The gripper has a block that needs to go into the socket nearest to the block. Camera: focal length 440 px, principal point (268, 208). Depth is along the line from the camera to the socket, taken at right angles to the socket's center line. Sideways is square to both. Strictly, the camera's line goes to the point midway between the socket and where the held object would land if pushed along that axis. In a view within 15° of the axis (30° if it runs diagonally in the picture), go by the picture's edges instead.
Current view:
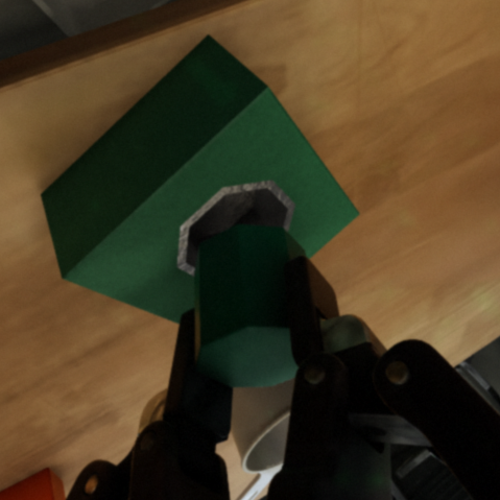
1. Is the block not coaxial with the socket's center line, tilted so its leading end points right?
yes

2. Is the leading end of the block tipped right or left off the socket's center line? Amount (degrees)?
21° right

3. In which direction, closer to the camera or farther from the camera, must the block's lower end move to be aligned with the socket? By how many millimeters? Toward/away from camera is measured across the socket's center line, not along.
4.4 mm closer

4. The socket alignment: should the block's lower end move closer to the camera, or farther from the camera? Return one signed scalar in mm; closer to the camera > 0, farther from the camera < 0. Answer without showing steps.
4.4

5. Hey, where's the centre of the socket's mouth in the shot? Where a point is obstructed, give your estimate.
(238, 234)

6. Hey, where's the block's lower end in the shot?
(249, 260)

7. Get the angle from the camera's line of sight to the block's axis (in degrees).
52

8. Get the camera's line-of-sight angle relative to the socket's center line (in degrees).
50

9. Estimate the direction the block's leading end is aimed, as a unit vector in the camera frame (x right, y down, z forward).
[-0.12, -0.70, 0.70]

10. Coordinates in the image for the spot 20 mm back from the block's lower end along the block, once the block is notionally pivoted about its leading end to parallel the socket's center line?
(276, 301)

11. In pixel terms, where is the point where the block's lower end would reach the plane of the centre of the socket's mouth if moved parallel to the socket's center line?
(238, 243)

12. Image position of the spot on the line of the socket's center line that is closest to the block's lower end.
(249, 251)
